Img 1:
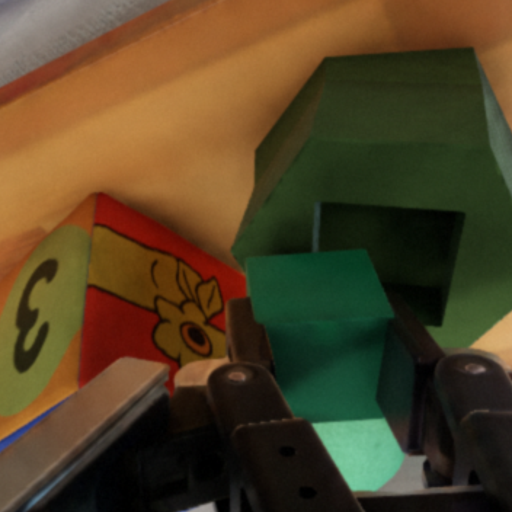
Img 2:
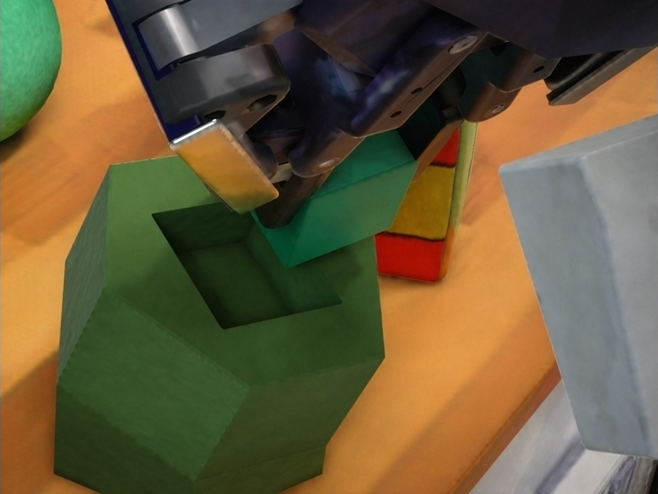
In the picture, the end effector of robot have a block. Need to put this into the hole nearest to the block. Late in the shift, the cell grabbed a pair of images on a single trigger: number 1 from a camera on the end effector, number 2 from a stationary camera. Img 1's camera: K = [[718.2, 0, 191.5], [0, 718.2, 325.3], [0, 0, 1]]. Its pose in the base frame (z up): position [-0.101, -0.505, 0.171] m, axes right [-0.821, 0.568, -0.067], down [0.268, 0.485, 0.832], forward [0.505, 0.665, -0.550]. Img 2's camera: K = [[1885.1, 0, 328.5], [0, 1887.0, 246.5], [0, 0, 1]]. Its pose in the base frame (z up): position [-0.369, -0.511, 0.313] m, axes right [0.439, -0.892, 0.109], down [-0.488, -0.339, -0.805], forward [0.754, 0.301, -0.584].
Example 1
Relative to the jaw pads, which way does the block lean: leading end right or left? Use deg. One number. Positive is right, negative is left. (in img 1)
1

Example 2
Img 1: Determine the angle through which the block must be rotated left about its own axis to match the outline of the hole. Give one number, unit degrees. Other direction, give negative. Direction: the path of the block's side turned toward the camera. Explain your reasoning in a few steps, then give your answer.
Across its leading end, its midline runs from (246, 306) to (362, 298)
Matched to the hole, that would run from (246, 305) to (361, 299)
So it's rolled about 1° left
=> -1

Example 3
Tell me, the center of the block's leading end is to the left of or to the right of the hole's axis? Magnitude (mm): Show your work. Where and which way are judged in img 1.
Leading end at (304, 302), hole at (380, 266)
Gap along the axis ≈ 9.0 mm
Pushed straight in, it lands at (308, 281)
Its miss has a component of 68.8 px left
Scale that way ≈ 3.97 px/mm
Offset = 68.8 / 3.97 = 17.3 mm
=> 17.3 mm left

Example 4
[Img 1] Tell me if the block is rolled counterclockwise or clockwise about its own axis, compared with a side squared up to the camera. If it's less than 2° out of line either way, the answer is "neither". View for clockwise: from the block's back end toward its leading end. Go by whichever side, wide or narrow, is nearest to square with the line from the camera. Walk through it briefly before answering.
Across its leading end, its midline runs from (246, 306) to (362, 298)
Square to the camera, that would run from (248, 316) to (361, 287)
So it's rolled about 13° clockwise
=> clockwise

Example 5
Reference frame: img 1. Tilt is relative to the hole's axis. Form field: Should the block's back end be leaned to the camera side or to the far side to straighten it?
The back end should be leaned 5° to the far side.

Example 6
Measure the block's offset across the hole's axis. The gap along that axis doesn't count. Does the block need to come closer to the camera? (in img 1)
Yes.
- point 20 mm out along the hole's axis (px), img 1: (376, 316)
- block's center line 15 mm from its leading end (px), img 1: (313, 337)
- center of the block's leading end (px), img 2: (308, 200)
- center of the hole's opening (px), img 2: (247, 258)
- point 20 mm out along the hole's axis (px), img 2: (280, 200)
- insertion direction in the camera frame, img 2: [-0.39, 0.65, 0.65]
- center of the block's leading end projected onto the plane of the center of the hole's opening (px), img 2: (293, 225)

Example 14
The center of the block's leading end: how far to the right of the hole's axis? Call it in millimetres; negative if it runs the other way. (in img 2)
5.5

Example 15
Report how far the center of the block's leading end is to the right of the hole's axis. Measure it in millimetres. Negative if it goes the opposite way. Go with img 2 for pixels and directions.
5.5

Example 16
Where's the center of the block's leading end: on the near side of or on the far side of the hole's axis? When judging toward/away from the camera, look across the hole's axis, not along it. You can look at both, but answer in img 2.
far side

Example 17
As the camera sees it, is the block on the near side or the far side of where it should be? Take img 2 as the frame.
the far side
